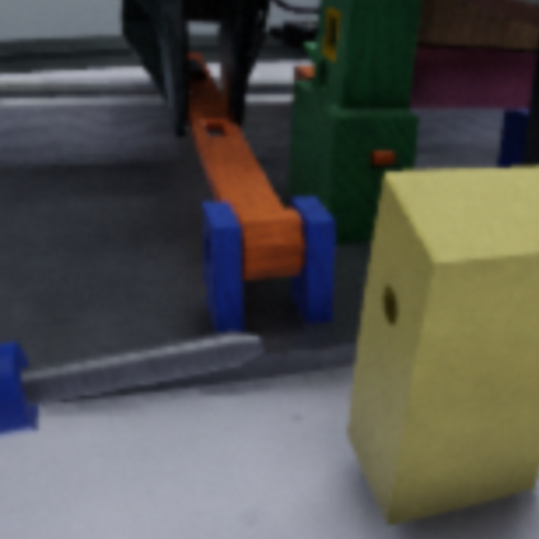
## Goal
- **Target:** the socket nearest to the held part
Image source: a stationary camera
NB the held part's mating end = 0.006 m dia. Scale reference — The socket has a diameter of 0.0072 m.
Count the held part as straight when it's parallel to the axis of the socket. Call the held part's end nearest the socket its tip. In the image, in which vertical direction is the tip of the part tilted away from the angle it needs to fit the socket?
Up

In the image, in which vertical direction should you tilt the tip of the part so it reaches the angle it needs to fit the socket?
Down

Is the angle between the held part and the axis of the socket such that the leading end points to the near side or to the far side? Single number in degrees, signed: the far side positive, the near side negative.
-5.9

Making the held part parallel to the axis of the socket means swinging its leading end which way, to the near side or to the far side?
far side
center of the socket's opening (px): (390, 305)
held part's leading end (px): (261, 343)
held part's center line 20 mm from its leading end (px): (151, 364)
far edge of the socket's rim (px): (383, 306)
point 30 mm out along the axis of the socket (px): (225, 322)
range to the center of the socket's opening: 14.6 cm
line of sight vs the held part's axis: 85.9°
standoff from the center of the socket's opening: 23 mm
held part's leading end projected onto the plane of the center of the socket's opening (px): (385, 328)
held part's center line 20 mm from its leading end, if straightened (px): (149, 355)
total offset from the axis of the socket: 6 mm
